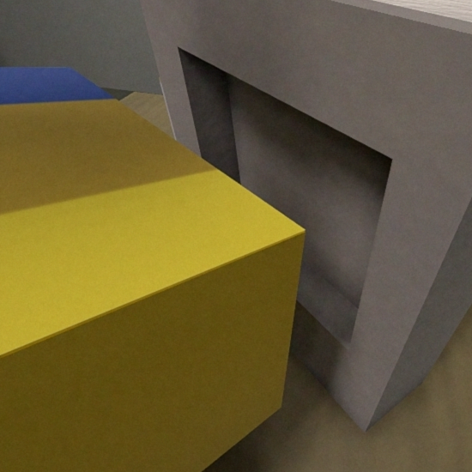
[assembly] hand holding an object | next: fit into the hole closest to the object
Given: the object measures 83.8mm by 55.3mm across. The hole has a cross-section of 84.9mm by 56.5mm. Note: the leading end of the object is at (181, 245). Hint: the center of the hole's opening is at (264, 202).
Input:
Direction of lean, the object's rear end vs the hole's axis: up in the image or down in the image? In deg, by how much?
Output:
up, 1°

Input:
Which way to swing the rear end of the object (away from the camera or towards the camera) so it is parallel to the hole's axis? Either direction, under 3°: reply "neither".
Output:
away

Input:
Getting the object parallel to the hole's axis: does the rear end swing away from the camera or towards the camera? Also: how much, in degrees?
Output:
away, 9°

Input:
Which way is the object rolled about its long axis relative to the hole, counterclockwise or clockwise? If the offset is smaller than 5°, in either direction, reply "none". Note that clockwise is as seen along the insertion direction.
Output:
none

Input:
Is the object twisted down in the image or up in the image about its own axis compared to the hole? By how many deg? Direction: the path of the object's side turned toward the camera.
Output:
down, 2°

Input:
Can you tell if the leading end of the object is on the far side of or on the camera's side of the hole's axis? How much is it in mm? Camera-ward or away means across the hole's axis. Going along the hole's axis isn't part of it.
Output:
camera's side, 0.6 mm
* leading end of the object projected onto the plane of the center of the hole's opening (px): (270, 214)
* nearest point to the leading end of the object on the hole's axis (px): (173, 232)
